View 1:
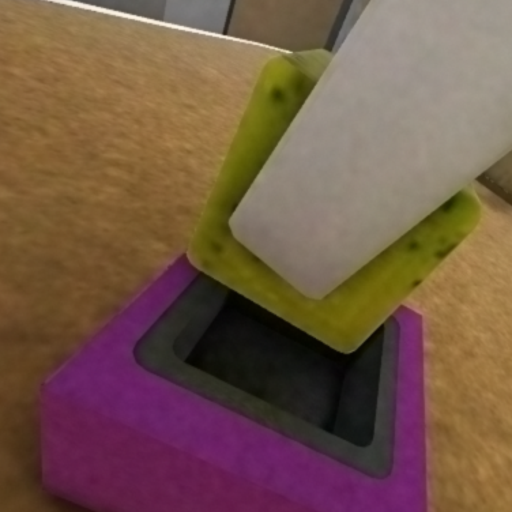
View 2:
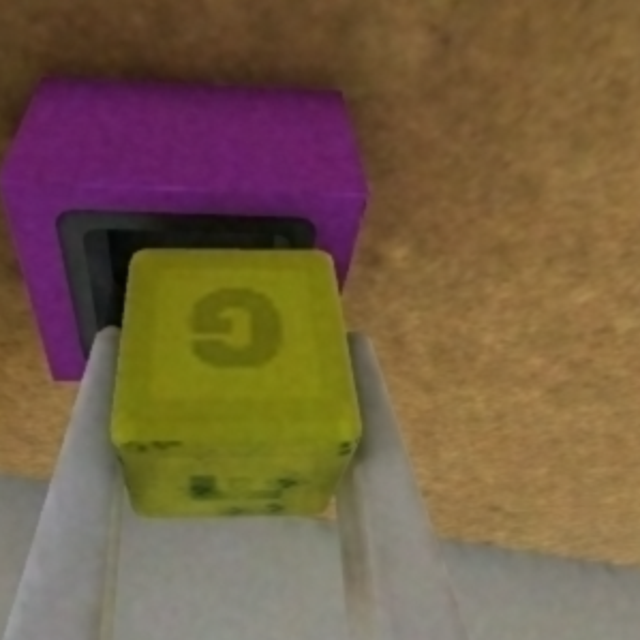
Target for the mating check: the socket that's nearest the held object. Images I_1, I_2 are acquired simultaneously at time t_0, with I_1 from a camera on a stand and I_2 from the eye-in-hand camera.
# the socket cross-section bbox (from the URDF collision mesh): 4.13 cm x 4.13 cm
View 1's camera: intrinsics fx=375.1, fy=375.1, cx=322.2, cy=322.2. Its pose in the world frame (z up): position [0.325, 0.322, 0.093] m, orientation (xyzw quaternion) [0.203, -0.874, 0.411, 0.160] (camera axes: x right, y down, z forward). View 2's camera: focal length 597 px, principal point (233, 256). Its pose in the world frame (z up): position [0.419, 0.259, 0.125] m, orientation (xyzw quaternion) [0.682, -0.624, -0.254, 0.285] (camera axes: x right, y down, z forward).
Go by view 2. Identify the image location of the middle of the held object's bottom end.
(229, 303)
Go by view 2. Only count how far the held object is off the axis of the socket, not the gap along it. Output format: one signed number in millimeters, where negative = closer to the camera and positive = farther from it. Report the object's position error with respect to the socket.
-8.5
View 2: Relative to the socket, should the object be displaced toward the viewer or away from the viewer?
Away from the viewer
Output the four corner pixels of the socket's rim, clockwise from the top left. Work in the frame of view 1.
(248, 246), (385, 321), (371, 453), (164, 352)
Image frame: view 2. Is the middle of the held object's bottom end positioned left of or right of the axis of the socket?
Right
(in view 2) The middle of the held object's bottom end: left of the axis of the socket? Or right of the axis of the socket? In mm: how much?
8.9 mm right
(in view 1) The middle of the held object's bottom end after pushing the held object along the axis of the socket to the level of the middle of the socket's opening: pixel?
(277, 293)
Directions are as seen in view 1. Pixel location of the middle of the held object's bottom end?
(290, 269)
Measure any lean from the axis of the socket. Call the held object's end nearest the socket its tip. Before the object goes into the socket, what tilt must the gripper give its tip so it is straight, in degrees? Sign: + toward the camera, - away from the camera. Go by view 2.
-5°
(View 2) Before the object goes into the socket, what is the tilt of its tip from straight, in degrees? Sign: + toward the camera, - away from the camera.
+5°
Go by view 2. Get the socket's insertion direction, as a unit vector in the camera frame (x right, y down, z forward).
[-0.01, -0.71, 0.71]
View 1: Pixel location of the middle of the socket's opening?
(300, 333)
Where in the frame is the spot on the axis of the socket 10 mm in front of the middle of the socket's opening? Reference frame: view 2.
(185, 337)
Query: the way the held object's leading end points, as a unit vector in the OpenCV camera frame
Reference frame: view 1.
[-0.52, 0.62, 0.58]
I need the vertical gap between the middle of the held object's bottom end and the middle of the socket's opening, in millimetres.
7.7
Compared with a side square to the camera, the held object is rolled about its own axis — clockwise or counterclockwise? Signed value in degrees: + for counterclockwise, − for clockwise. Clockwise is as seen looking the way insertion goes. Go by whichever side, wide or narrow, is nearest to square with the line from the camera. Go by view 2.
-3
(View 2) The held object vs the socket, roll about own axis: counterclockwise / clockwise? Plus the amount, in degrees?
1° counterclockwise
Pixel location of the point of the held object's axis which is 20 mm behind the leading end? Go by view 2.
(231, 393)
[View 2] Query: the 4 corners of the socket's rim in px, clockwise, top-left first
(80, 228), (292, 235), (271, 358), (101, 354)
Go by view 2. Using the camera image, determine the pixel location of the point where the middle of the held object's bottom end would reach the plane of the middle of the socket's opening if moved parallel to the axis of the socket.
(229, 275)
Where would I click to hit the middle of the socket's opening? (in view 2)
(187, 300)
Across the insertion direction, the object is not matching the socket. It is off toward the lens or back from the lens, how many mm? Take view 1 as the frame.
Back from the lens, 8.3 mm.
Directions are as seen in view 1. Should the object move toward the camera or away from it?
toward
